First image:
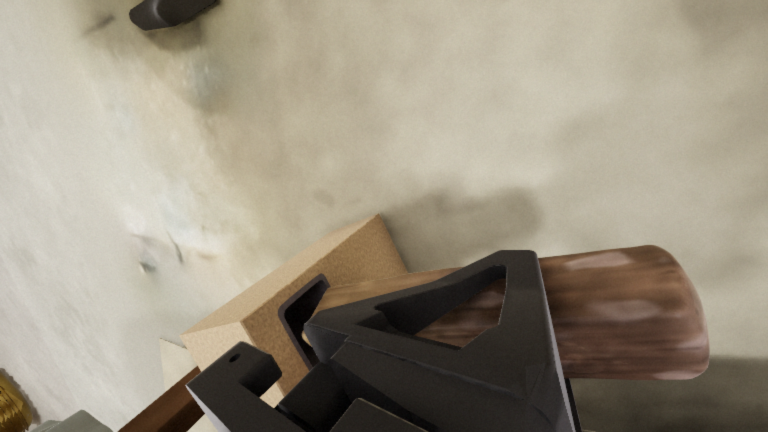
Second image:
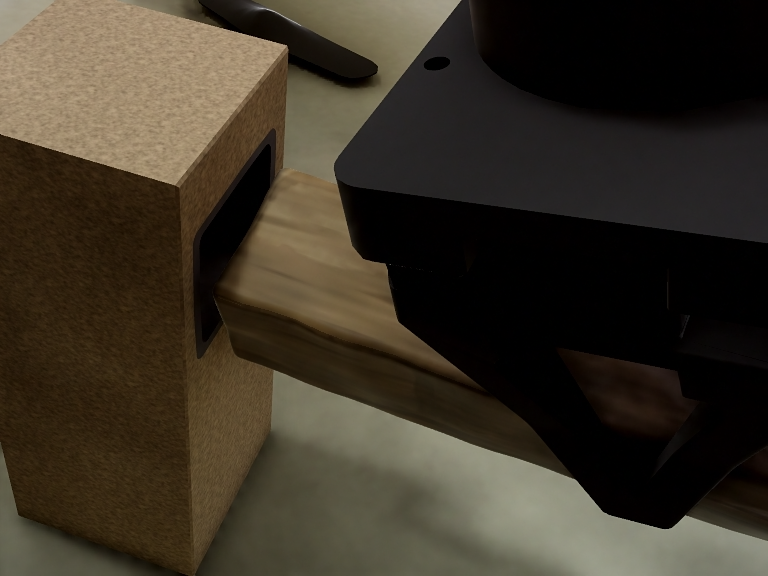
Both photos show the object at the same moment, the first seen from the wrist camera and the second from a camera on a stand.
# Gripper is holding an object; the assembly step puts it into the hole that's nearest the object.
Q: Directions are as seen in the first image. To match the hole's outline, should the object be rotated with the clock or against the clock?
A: with
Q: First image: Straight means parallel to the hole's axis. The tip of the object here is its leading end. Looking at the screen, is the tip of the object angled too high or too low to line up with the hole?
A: Too high
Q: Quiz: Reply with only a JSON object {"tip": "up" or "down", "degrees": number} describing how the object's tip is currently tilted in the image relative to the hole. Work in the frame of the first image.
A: {"tip": "up", "degrees": 4}
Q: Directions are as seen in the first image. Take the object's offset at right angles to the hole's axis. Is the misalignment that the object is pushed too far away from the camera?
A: Yes
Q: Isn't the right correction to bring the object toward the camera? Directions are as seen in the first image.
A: Yes
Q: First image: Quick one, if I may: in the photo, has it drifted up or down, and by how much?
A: Down, 3.9 mm
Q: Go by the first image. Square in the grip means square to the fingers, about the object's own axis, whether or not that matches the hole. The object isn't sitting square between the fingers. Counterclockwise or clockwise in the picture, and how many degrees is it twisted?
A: Counterclockwise, 13°
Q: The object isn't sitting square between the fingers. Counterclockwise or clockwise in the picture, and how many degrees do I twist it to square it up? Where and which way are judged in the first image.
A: Clockwise, 13°
